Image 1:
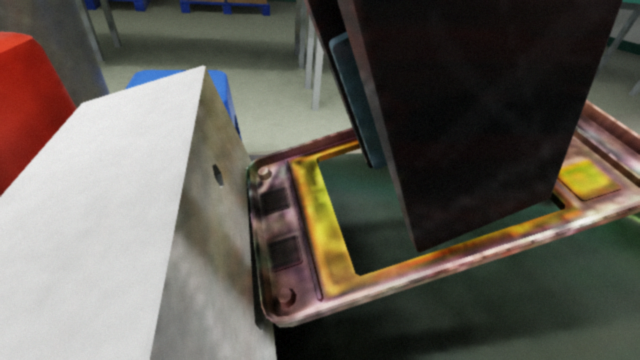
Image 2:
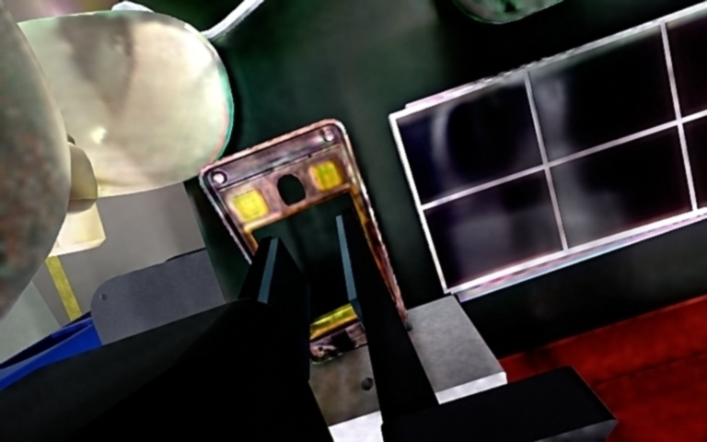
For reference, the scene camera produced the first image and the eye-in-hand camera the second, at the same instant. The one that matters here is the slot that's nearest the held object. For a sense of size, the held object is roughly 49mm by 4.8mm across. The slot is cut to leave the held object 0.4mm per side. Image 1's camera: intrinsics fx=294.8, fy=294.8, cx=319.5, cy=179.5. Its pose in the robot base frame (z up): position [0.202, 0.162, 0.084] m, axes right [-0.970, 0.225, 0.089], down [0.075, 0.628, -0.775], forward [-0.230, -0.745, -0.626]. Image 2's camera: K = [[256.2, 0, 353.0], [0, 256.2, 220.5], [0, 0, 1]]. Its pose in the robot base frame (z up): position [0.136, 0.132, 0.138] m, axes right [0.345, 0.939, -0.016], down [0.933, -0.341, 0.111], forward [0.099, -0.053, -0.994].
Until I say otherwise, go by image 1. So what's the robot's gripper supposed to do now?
Turn the held object 8° clockwise, as seen from its back end. Then guide it straight in.

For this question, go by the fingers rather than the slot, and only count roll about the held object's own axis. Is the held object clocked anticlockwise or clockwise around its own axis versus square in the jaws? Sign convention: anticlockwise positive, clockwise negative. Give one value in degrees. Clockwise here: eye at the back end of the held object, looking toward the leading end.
9
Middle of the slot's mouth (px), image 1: (253, 232)
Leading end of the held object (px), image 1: (255, 232)
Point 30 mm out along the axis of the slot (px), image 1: (363, 196)
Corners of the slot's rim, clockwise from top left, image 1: (245, 167), (251, 179), (264, 334), (255, 324)
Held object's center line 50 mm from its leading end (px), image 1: (438, 173)
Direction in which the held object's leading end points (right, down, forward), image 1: [-0.95, 0.31, -0.01]
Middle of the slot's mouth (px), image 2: (361, 341)
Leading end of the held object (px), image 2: (361, 340)
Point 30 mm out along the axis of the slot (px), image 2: (338, 294)
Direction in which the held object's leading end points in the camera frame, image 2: [0.32, 0.86, 0.41]
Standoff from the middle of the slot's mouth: 0.5 mm
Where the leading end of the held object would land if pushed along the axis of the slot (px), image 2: (361, 341)
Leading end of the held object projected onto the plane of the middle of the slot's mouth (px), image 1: (253, 233)
